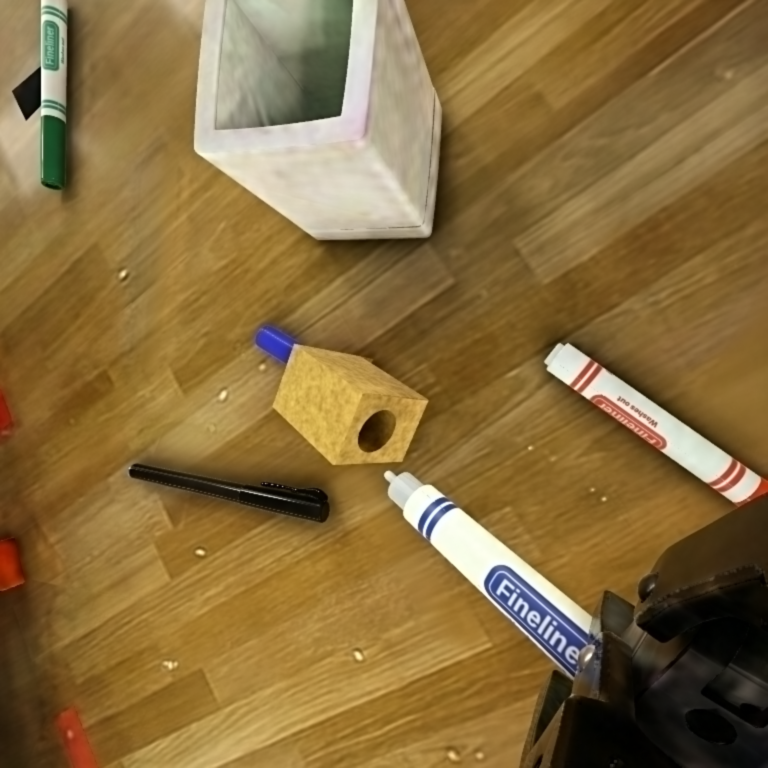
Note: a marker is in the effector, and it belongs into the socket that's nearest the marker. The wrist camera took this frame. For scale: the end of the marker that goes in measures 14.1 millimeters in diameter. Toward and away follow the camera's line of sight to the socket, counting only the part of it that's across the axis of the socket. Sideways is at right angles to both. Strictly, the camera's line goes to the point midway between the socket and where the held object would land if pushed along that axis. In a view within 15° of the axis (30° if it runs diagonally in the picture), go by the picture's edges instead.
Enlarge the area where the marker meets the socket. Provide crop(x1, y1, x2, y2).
crop(290, 320, 560, 590)
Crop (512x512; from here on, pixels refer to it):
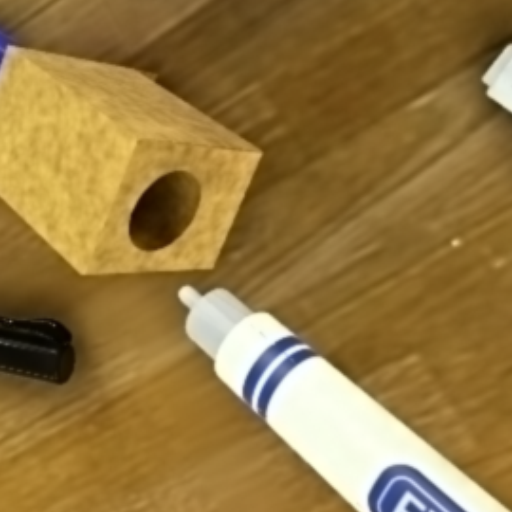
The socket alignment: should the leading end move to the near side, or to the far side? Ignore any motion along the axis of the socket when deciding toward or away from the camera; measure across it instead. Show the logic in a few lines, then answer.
Leading end at (181, 289), socket at (165, 211)
Gap along the axis ≈ 18.2 mm
Pushed straight in, it lands at (125, 240)
Its miss has a component of 13.0 px to the near side
Scale that way ≈ 3.0 px/mm
Offset = 13.0 / 3.0 = 4.3 mm
Answer: Far side
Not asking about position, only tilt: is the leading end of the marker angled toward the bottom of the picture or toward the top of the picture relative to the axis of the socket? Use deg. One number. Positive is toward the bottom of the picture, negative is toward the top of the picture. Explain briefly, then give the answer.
Leading end at (181, 289)
50 mm back along its center line: (386, 472)
If it were straight, that would be at (390, 470)
The difference has a component of 4.0 px toward the bottom of the picture
At about 6.67 px/mm, that's 4.0 / 6.67 = 0.6 mm
Its rear end leans asin(0.6 / 50) = 1° that way, so its leading end points toward the top of the picture
Answer: -1
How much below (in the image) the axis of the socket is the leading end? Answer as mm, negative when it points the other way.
10.0
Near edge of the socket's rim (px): (143, 191)
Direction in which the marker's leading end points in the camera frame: [-0.62, -0.42, 0.66]
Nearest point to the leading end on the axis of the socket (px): (223, 256)
